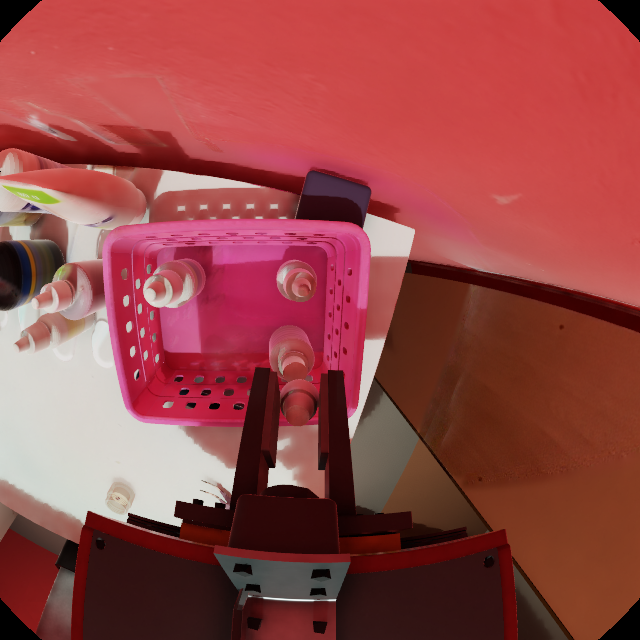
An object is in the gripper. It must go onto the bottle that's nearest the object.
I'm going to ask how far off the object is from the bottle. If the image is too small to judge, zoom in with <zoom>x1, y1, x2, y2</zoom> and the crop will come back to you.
<zoom>240, 340, 350, 450</zoom>
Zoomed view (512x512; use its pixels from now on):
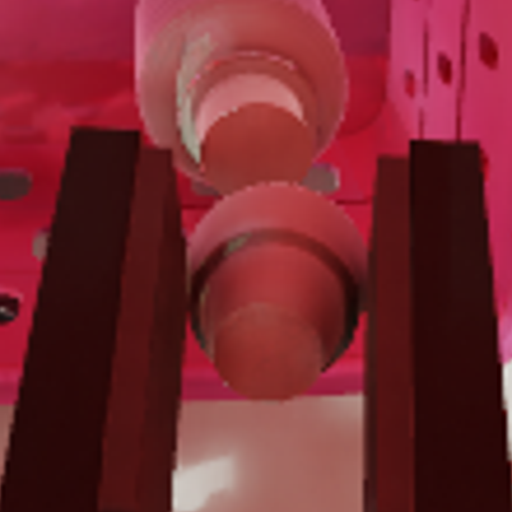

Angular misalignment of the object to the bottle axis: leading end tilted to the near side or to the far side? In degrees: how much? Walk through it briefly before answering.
Leading end at [277, 269]
20 mm back along its center line: [270, 338]
If it were straight, that would be at [299, 373]
The difference has a component of 36.2 px to the near side
At about 8.73 px/mm, that's 36.2 / 8.73 = 4.1 mm
Its rear end leans asin(4.1 / 20) = 12° that way, so its leading end points to the far side
Answer: 12° to the far side

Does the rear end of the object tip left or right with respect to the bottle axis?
Left

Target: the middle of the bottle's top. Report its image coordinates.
[256, 154]

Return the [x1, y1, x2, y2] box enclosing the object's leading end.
[185, 181, 369, 353]

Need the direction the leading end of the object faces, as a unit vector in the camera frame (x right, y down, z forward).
[-0.03, -0.07, 1.00]

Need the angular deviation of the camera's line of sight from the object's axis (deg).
19

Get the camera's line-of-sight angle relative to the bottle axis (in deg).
25

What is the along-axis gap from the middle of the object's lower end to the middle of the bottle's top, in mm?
29.7

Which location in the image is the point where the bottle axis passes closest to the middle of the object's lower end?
[280, 270]

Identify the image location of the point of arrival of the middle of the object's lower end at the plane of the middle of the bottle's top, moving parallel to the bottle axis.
[253, 153]
